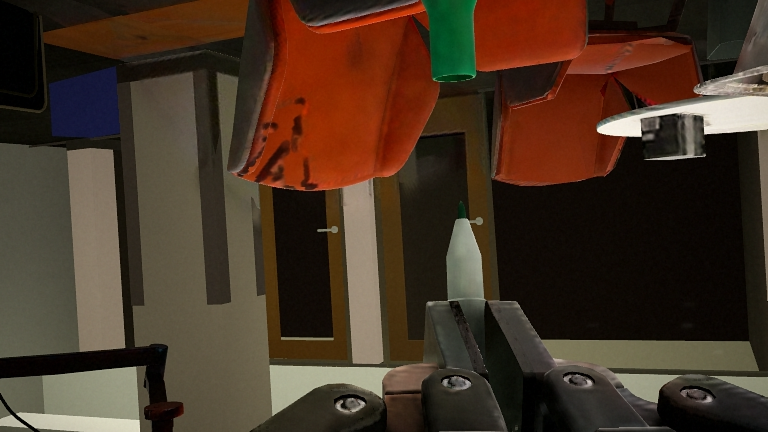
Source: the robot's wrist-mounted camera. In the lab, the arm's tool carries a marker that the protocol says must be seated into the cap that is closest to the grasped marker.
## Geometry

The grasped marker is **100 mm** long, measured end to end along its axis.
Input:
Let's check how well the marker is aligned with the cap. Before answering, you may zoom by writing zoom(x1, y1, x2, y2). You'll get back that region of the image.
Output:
zoom(260, 10, 600, 350)
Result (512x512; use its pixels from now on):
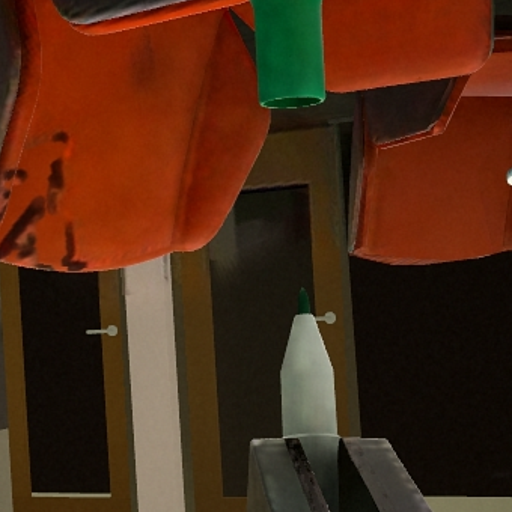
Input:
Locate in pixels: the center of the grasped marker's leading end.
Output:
(302, 285)
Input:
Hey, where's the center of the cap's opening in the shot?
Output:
(292, 102)
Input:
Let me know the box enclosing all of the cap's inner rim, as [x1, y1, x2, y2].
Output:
[263, 96, 321, 107]
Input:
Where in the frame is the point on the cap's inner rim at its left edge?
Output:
(263, 104)
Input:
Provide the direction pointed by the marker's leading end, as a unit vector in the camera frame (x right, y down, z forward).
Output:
[-0.02, -0.97, 0.25]
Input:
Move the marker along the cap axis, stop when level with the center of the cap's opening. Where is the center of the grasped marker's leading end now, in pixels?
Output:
(292, 102)
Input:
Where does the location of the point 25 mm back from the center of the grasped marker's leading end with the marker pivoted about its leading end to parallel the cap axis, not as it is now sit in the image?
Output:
(310, 440)
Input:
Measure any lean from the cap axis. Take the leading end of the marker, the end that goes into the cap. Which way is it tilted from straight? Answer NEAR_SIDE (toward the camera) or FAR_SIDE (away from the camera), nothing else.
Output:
FAR_SIDE
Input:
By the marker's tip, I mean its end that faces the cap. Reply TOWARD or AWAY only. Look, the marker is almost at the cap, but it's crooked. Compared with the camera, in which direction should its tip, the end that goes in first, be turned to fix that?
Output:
TOWARD
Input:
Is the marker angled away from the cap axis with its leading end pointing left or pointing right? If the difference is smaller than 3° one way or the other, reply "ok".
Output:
ok
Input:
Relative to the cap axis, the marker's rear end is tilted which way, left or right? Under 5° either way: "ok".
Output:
ok
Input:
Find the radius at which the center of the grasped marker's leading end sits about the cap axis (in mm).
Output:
0.2 mm
